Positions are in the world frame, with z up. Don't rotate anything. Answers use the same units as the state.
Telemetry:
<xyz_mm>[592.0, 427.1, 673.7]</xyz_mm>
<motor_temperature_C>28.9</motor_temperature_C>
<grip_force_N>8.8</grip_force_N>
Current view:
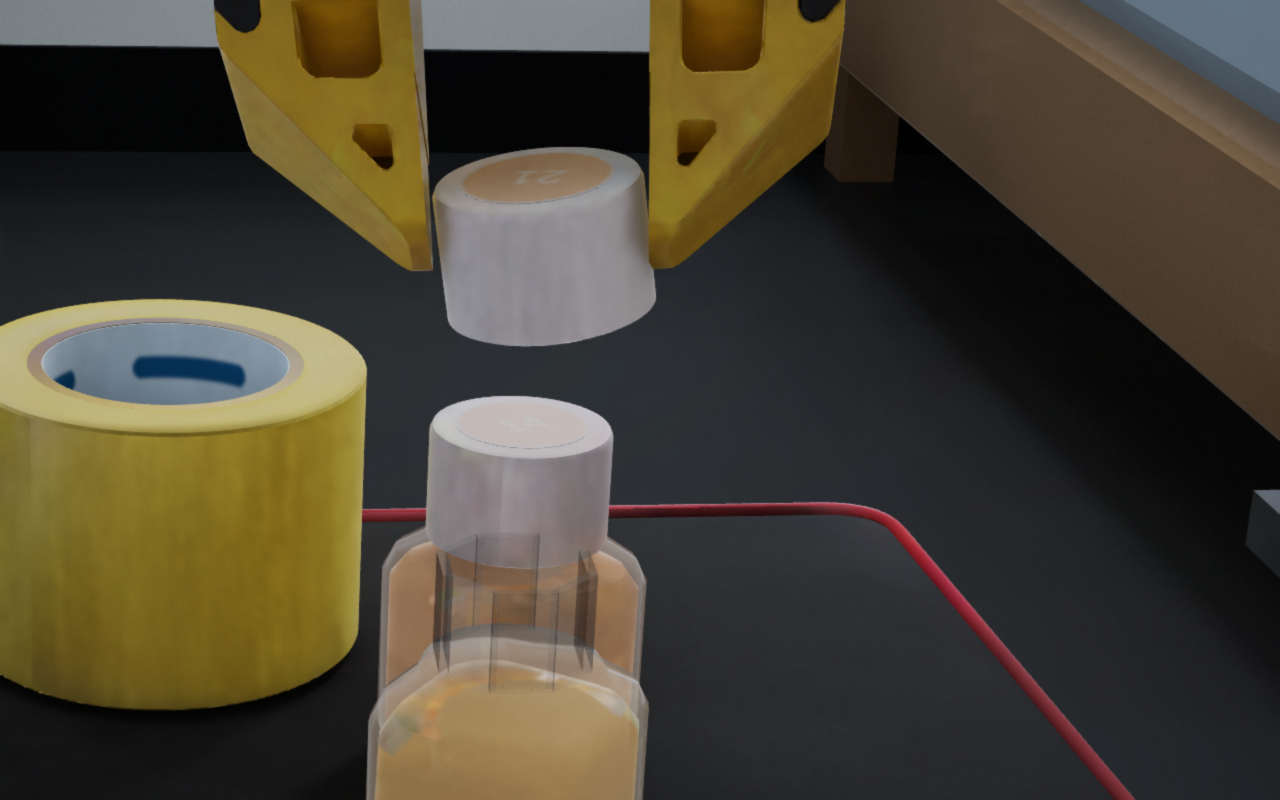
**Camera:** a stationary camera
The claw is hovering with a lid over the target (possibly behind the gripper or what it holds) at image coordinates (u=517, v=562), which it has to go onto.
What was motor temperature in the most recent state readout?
28.9 C
